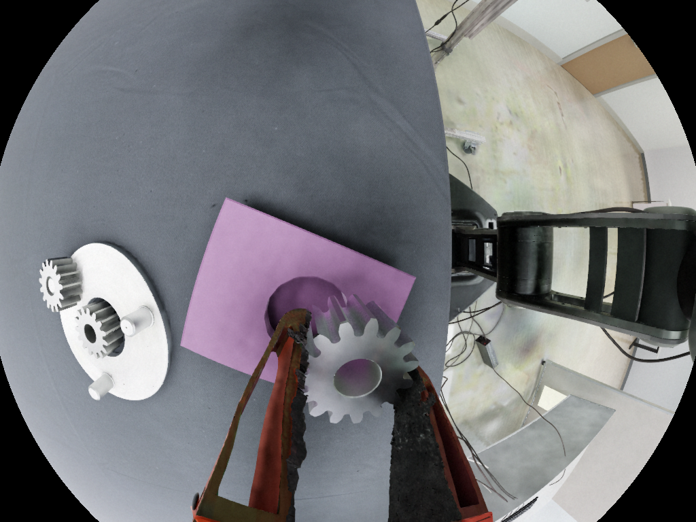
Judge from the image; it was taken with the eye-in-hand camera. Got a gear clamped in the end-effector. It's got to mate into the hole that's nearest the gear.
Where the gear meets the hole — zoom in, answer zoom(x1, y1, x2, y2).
zoom(220, 250, 480, 510)
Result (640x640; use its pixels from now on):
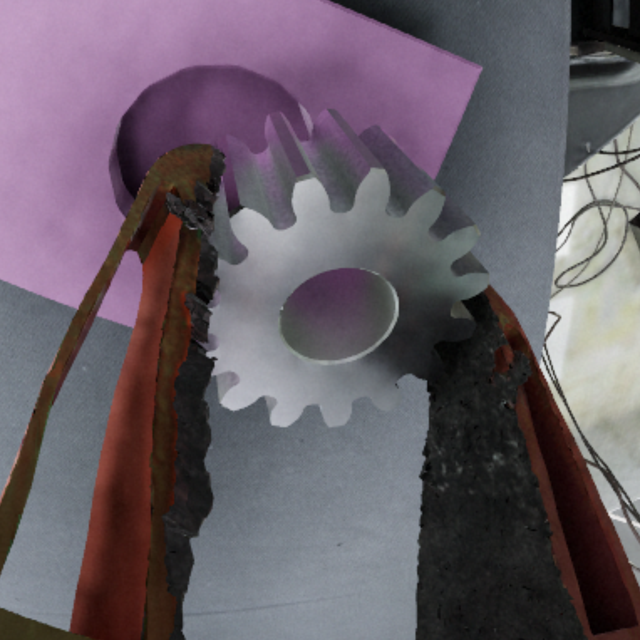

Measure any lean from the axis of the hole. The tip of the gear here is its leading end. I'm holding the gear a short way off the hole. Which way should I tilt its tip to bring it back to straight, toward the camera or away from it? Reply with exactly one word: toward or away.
away
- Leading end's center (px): (303, 230)
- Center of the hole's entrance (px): (216, 170)
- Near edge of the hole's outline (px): (185, 67)
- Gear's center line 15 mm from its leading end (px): (323, 278)
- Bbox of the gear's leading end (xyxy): [171, 108, 424, 331]
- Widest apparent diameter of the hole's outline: 212 px
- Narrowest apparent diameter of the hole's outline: 201 px
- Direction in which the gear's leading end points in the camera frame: [-0.20, -0.16, 0.97]
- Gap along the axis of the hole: 35.9 mm
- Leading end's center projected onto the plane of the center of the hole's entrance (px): (273, 164)
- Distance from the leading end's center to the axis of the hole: 12.4 mm
